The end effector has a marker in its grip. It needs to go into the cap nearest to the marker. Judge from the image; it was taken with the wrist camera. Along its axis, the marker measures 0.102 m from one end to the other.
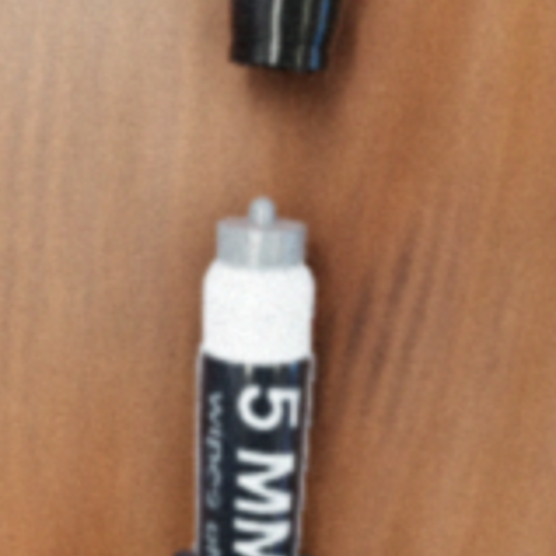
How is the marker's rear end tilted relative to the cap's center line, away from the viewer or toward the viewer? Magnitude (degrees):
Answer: 1 degree toward

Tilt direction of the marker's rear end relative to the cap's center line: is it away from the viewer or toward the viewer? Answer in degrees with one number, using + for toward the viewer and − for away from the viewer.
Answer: 1

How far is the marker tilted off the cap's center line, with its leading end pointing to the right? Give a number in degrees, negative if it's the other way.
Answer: -4
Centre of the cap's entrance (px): (279, 68)
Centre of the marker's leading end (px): (263, 197)
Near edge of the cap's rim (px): (279, 66)
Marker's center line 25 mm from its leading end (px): (256, 359)
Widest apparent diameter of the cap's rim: 93 px
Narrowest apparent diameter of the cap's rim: 3 px
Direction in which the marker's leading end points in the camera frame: [0.03, -0.95, -0.30]
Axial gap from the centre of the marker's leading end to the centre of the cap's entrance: 19 mm
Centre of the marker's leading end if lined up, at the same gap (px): (265, 195)
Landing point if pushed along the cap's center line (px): (277, 67)
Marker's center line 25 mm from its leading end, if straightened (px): (244, 357)
